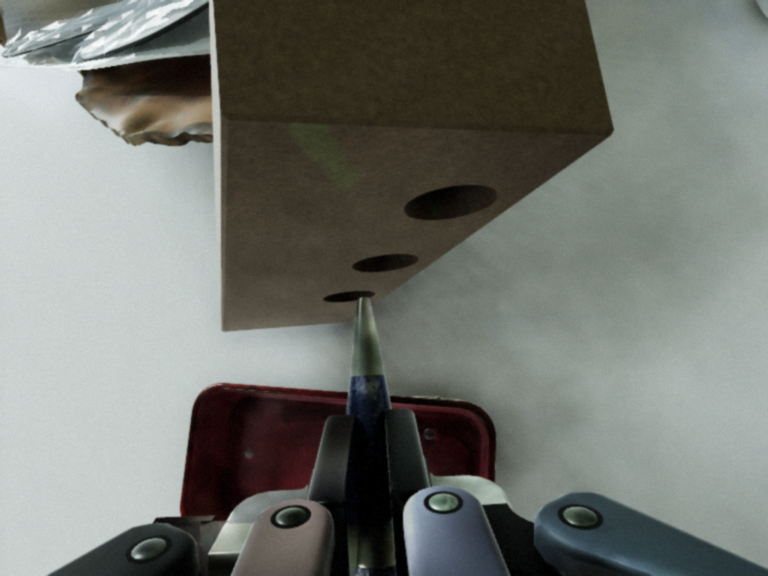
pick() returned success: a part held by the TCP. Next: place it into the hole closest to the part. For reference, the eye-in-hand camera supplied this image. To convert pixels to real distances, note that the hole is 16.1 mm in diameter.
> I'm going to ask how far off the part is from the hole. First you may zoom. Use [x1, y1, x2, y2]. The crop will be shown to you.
[220, 220, 490, 490]
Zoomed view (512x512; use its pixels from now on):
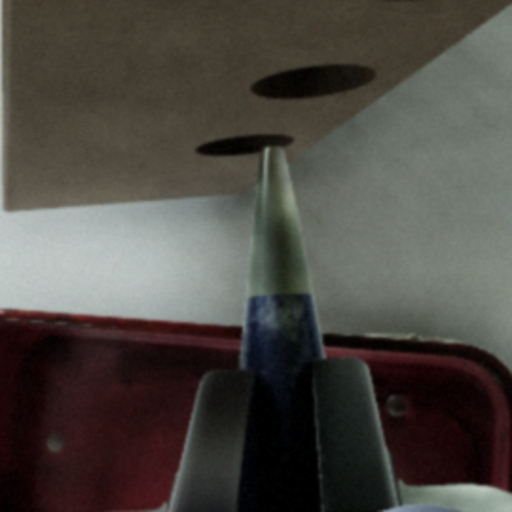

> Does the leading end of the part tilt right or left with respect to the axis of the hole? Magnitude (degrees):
4° right

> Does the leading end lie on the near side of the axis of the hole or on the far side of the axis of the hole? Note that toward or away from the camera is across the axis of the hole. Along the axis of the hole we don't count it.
far side

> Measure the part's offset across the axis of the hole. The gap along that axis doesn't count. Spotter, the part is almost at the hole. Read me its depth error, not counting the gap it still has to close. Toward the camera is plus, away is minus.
-4 mm

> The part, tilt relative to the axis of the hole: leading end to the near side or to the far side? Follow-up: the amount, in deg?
2° to the far side

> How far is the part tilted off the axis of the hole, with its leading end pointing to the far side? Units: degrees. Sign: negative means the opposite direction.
2

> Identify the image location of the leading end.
(272, 147)

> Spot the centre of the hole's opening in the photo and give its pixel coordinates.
(313, 82)

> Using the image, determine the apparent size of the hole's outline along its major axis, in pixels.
128

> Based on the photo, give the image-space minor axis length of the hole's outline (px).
31

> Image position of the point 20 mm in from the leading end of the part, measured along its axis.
(280, 304)

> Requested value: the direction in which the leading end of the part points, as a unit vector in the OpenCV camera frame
[-0.06, -0.97, 0.23]

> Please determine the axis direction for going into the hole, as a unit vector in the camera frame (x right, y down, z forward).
[-0.12, -0.97, 0.19]

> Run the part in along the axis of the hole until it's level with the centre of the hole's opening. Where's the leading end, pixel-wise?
(266, 96)

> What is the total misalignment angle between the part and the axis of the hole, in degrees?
4
